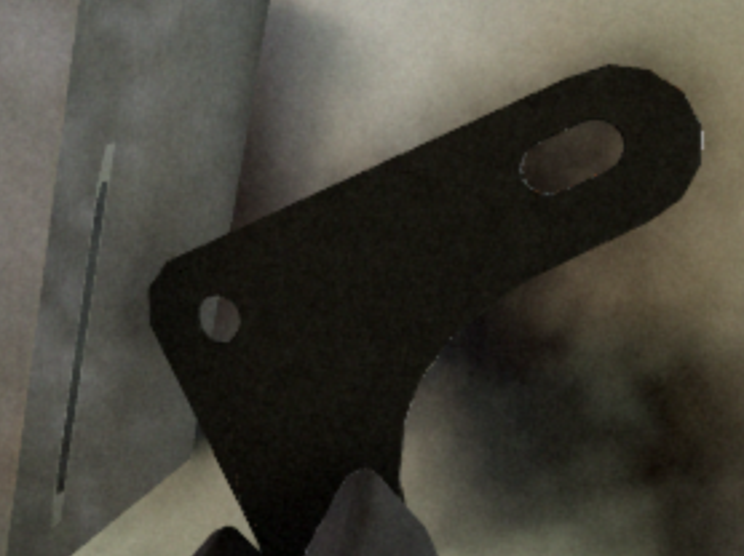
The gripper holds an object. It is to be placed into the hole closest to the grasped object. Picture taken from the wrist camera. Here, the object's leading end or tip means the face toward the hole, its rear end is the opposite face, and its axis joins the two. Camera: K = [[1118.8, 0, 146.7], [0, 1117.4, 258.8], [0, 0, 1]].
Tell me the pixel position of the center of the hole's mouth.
(80, 343)

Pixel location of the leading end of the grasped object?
(148, 288)

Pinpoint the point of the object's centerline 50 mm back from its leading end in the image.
(488, 436)

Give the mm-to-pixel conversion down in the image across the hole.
7.2

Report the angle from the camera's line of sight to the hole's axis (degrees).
65 degrees

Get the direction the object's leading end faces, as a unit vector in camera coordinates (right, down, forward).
[-0.85, -0.36, 0.39]

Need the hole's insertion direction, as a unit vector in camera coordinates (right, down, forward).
[-0.89, -0.24, 0.38]

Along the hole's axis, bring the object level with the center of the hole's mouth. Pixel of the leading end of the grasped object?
(117, 279)

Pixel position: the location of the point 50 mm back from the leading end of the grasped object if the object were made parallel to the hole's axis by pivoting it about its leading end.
(506, 386)

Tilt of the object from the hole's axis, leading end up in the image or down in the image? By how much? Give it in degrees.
up, 7 degrees

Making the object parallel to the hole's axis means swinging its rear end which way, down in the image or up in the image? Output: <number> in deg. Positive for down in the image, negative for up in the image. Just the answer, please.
-7

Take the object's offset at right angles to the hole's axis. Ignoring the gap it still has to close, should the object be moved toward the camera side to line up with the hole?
Yes

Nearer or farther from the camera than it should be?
farther

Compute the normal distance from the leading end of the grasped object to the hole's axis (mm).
11.8 mm

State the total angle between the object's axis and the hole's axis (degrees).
7 degrees
